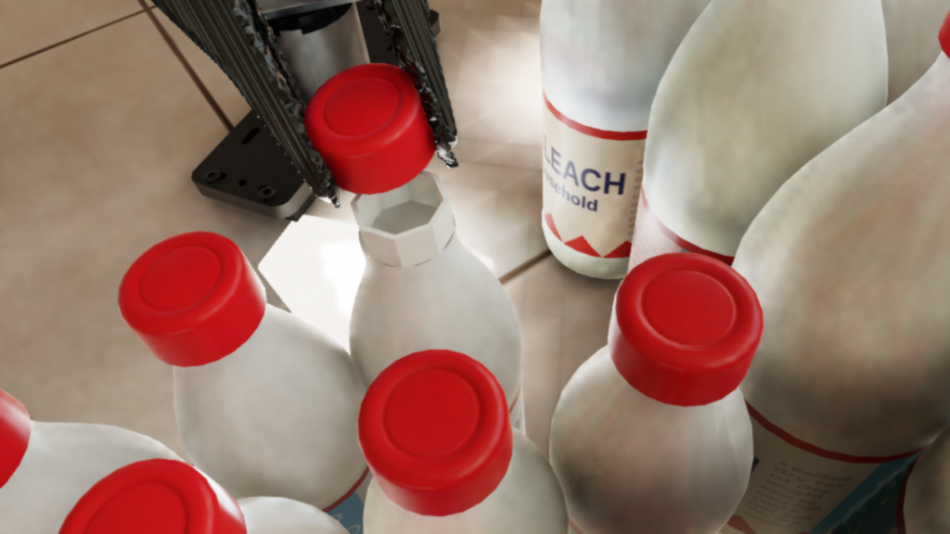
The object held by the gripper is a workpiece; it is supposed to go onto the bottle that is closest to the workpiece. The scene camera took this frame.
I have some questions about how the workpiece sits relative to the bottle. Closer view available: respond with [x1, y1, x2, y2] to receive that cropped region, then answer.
[270, 80, 490, 300]
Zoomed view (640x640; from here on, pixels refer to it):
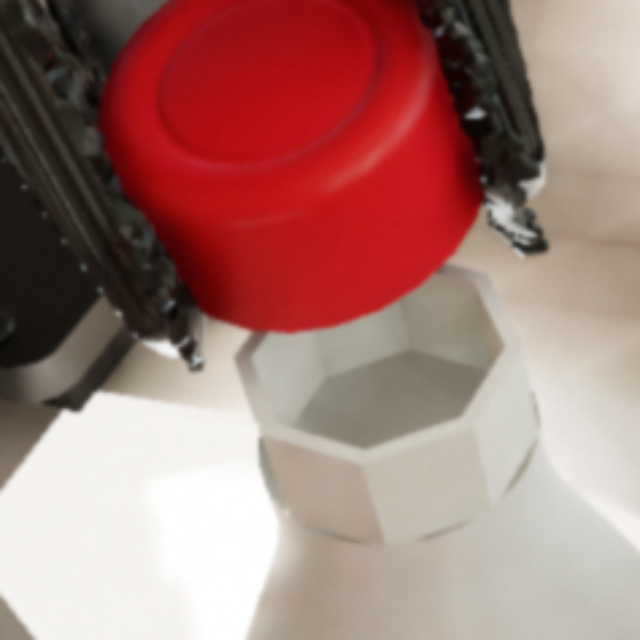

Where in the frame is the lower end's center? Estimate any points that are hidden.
(320, 192)

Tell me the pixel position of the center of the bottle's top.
(377, 351)

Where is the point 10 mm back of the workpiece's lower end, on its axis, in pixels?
(281, 111)

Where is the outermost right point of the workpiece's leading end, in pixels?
(484, 135)

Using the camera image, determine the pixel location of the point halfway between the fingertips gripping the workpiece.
(358, 278)

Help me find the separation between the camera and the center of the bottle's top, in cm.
16.1 cm

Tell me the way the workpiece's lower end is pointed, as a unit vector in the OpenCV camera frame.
[0.19, 0.50, 0.85]

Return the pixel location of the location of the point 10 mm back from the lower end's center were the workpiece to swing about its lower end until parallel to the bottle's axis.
(295, 99)

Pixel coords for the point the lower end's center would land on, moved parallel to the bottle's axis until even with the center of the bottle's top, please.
(332, 240)

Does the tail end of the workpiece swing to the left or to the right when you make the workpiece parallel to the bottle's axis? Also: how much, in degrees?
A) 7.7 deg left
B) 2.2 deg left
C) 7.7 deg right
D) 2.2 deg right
C

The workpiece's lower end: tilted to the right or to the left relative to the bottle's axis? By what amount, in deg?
7.7 deg right

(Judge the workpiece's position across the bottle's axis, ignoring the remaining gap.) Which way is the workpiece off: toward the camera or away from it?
Away from the camera, 14 mm.

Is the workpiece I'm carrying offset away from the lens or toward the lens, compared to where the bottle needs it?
It's offset away from the lens.

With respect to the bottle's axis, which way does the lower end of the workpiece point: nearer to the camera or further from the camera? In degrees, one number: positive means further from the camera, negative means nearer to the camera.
5.1
